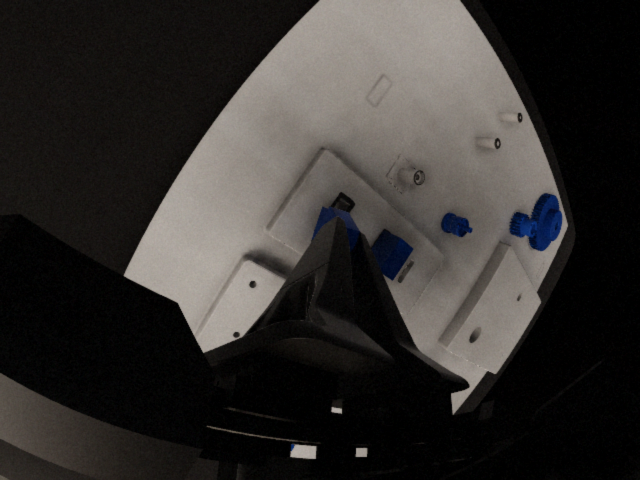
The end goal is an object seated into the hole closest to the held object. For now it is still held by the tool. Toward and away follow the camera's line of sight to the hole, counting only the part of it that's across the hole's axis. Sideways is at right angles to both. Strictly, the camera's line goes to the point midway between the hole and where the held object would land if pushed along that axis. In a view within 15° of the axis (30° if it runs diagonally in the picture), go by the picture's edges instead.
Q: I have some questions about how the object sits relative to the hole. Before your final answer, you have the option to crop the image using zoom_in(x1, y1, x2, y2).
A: zoom_in(290, 180, 390, 280)
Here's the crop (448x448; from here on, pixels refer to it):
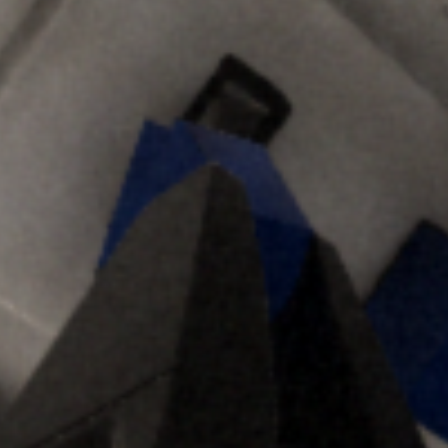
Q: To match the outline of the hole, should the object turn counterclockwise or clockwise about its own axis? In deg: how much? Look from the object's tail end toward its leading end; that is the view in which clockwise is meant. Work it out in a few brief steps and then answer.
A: Across its leading end, its midline runs from (119, 282) to (171, 125)
Matched to the hole, that would run from (99, 273) to (191, 135)
So it's rolled about 17° counterclockwise
Answer: 17 deg clockwise
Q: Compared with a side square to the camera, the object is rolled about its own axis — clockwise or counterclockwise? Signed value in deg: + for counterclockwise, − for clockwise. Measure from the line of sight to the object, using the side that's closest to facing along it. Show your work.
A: Across its leading end, its midline runs from (119, 282) to (171, 125)
Square to the camera, that would run from (105, 276) to (185, 132)
So it's rolled about 12° counterclockwise
Answer: 12
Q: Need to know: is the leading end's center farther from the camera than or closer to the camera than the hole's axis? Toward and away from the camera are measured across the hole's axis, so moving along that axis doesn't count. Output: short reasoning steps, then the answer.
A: Leading end at (145, 204), hole at (203, 165)
Gap along the axis ≈ 2.7 mm
Pushed straight in, it lands at (135, 198)
Its miss has a component of 43.8 px closer to the camera
Scale that way ≈ 7.78 px/mm
Offset = 43.8 / 7.78 = 5.6 mm
Answer: Closer
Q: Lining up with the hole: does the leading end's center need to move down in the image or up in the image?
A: Up
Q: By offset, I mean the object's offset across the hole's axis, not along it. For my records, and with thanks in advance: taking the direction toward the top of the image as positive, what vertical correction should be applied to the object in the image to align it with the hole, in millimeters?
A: +7.0 mm
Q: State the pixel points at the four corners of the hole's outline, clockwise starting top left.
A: (228, 76), (273, 112), (179, 252), (131, 219)
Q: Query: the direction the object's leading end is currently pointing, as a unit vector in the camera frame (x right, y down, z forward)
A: [-0.40, -0.27, 0.87]
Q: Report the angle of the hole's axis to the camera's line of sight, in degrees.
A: 30
